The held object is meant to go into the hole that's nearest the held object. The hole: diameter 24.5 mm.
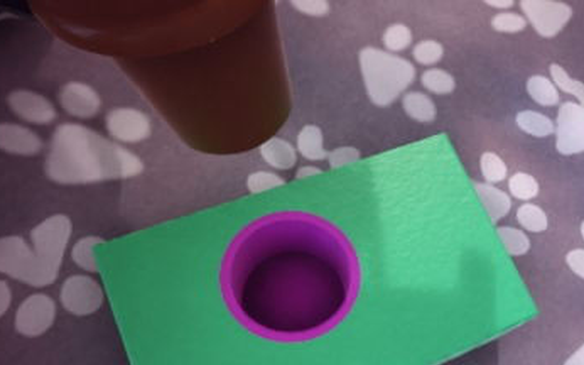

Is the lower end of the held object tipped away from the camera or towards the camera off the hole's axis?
Towards

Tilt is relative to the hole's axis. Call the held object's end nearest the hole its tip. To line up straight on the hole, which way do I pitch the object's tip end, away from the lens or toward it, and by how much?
Away from the lens, 8°

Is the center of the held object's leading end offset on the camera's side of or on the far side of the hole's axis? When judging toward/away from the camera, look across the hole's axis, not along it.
Far side

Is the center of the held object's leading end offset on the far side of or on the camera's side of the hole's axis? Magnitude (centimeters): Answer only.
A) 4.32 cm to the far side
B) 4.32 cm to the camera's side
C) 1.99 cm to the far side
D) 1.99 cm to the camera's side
C

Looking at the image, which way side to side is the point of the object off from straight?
Right

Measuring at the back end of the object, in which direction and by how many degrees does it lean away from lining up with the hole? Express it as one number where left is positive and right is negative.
+10°
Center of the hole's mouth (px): (291,274)
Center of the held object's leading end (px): (233,109)
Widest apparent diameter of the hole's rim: 120 px
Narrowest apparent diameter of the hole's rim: 112 px
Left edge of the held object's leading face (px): (172,122)
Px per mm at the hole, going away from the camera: 4.6
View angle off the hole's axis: 18°
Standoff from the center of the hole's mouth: 3.01 cm
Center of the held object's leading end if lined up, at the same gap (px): (285,216)
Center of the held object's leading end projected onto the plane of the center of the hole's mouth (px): (252,191)
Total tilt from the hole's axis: 13°
